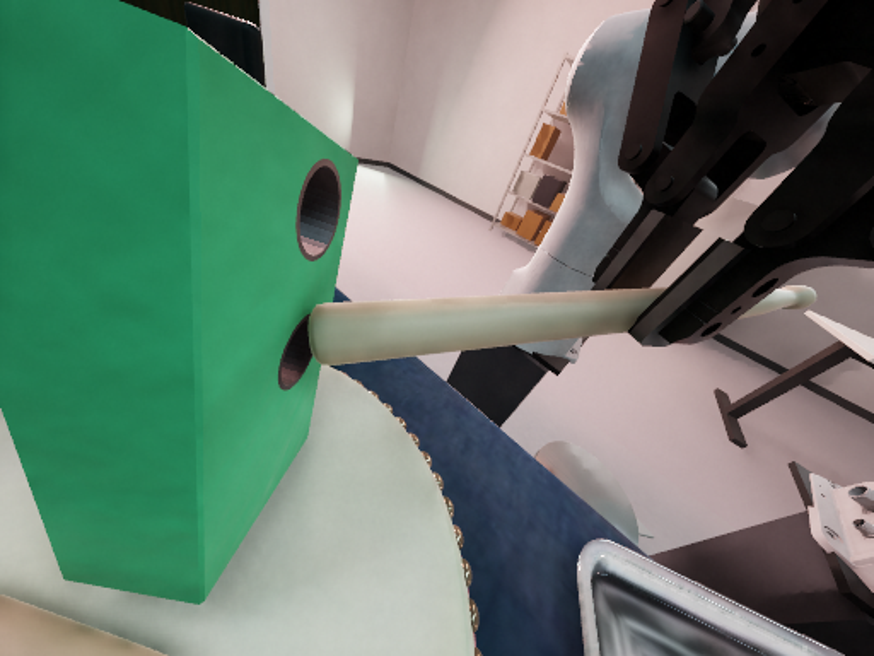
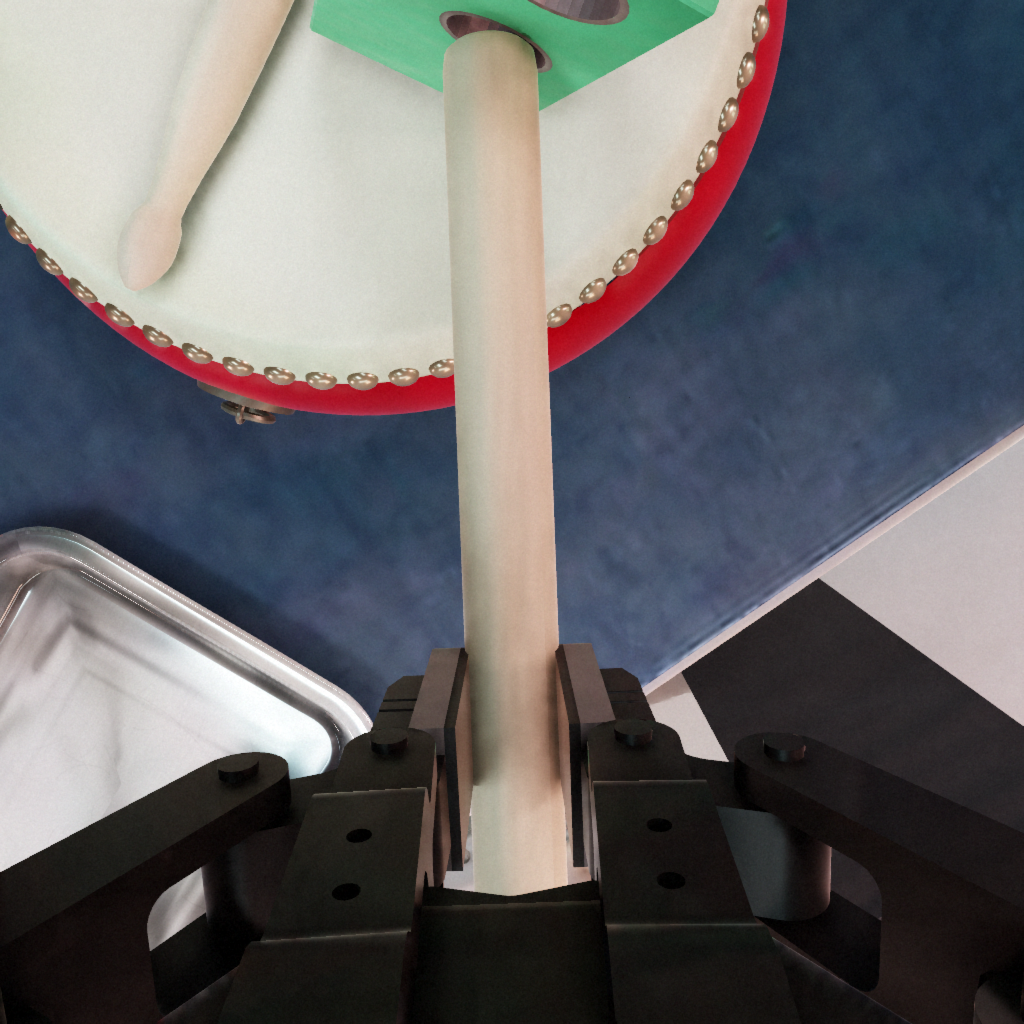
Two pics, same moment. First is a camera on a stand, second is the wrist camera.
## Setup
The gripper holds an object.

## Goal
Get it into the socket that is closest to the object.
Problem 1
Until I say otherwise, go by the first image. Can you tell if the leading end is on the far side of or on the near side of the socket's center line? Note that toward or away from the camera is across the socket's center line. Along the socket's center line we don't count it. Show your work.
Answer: The first image: leading end at (311, 335), socket at (301, 351)
The second image: leading end at (489, 45), socket at (496, 43)
Let g be the gap along the axis, d the offset away from the first image's camera, and s the offset downward in the first image
s ≈ -4.7 mm
In the first image it looks 1.0 mm out along the axis: 0.95 g + 0.33 d + 0.01 s = 1.0
In the second image it looks -1.0 mm across the axis (right is positive): 0.76 d - 0.65 s = -1.0
Solving: g = 3.0 mm, d = -5.3 mm
Answer: Near side
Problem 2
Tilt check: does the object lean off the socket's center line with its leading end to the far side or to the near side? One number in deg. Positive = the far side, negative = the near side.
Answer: -8
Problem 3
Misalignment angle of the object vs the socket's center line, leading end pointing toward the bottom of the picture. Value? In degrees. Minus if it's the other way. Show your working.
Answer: Leading end at (311, 335)
50 mm back along its center line: (484, 322)
If it were straight, that would be at (490, 388)
The difference has a component of 64.9 px toward the top of the picture
At about 3.32 px/mm, that's 64.9 / 3.32 = 19.5 mm
Its tail end leans asin(19.5 / 50) = 23° that way, so its leading end points toward the bottom of the picture
Answer: 23
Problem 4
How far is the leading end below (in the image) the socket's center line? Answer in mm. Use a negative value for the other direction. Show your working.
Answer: Leading end at (311, 335), socket at (301, 351)
Gap along the axis ≈ 2.9 mm
Pushed straight in, it lands at (300, 332)
Its miss has a component of 17.9 px toward the top of the picture
Scale that way ≈ 3.83 px/mm
Offset = 17.9 / 3.83 = 4.7 mm
Answer: -4.7
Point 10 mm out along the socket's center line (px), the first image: (337, 361)
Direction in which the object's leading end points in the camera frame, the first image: [-0.95, 0.08, -0.30]
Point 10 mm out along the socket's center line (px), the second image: (477, 98)
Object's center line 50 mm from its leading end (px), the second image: (500, 332)
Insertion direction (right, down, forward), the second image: [0.35, -0.92, -0.16]
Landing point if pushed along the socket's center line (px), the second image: (494, 28)
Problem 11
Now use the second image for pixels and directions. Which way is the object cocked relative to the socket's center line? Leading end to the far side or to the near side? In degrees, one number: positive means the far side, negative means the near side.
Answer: 13
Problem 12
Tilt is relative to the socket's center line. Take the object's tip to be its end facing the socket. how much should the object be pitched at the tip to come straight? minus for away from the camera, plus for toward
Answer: +13°
